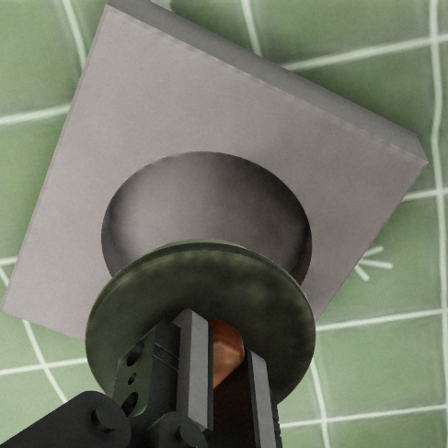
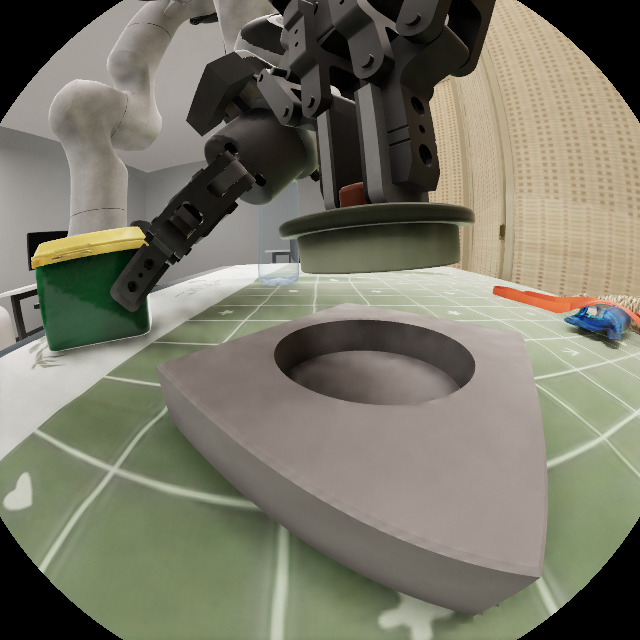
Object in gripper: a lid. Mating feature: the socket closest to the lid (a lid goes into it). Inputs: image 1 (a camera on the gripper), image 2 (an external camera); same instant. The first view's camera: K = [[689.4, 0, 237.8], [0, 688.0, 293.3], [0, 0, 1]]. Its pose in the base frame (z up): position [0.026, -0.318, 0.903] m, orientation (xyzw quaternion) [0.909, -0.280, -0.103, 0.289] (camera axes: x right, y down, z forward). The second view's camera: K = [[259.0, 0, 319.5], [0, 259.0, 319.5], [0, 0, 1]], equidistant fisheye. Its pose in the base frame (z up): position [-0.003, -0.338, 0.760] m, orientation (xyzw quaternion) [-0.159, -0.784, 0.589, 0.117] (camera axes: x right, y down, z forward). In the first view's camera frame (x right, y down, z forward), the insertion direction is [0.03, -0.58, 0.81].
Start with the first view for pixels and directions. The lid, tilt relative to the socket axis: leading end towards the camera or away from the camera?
Away
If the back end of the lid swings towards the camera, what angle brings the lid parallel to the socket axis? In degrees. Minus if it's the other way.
-2
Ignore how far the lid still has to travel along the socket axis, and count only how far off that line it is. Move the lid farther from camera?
No
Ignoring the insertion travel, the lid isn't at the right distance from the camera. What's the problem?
It's too far from the camera.
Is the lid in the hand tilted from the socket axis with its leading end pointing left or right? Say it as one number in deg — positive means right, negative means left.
-6
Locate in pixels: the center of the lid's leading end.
(200, 316)
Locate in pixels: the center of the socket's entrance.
(206, 249)
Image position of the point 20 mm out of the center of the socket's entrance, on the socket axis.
(202, 288)
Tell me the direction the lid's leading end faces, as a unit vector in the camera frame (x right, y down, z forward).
[-0.09, -0.56, 0.83]
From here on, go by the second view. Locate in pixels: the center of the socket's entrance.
(375, 347)
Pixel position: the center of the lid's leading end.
(380, 262)
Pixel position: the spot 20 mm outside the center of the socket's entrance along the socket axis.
(379, 283)
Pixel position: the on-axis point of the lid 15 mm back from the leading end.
(375, 214)
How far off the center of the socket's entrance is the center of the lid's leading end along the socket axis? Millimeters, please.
25.9 mm
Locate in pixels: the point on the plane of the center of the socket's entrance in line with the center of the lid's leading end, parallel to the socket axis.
(376, 341)
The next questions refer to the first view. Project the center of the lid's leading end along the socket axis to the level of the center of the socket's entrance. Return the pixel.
(206, 264)
